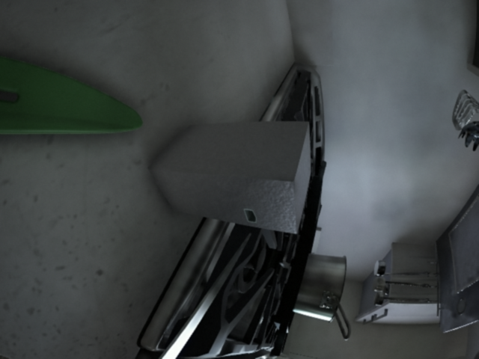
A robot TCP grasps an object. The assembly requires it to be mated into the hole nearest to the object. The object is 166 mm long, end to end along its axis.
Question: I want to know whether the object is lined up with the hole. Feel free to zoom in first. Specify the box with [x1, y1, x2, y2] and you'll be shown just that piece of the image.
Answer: [180, 200, 320, 340]
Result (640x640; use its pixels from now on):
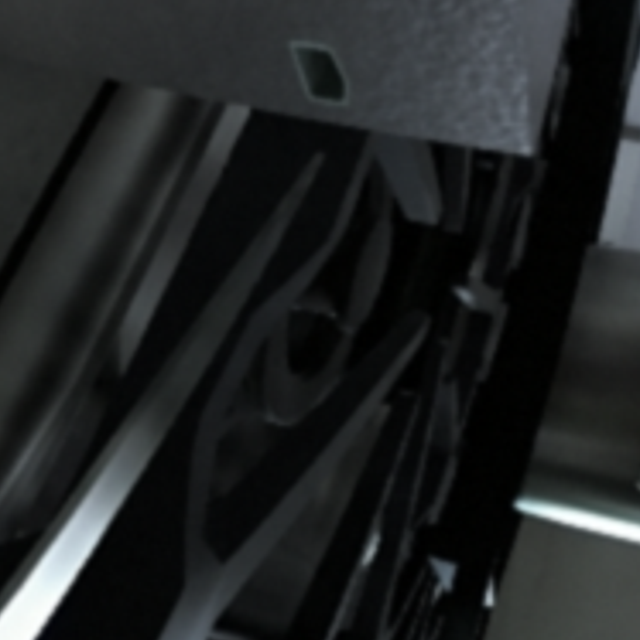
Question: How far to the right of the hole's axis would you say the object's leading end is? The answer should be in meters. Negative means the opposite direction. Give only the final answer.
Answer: 0.0029
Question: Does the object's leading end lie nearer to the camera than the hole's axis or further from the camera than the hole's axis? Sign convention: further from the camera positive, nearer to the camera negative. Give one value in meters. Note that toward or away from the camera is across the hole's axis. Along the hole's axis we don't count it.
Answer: -0.0071
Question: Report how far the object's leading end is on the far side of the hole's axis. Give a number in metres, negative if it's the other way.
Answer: -0.0071
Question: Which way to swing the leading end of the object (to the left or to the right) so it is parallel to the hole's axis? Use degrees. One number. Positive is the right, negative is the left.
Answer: -6.8
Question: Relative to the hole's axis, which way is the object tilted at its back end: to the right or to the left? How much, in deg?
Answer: 6.8° left
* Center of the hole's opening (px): [322, 75]
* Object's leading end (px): [321, 153]
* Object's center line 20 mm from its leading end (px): [212, 331]
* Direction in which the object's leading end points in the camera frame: [0.47, -0.62, 0.63]
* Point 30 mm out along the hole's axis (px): [209, 326]
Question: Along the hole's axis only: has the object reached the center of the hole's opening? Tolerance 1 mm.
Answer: No
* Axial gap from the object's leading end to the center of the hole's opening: 0.0124 m
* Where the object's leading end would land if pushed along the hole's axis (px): [363, 51]
